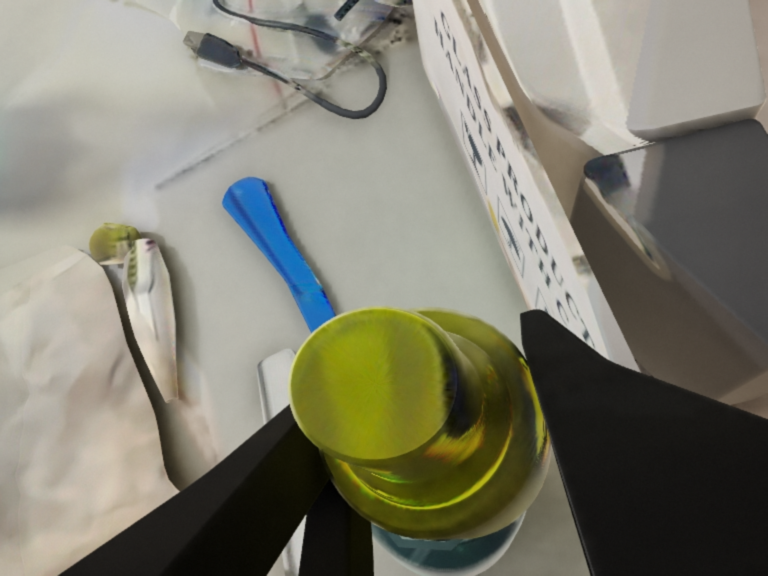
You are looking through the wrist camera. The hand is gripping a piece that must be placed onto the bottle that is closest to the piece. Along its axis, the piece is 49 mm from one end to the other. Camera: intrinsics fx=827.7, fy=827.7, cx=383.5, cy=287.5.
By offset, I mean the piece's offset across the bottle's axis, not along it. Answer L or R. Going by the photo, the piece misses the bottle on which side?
R

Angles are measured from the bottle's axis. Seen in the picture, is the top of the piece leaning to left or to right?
left

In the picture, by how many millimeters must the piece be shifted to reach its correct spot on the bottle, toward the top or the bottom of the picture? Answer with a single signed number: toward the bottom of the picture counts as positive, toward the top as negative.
+5.0 mm
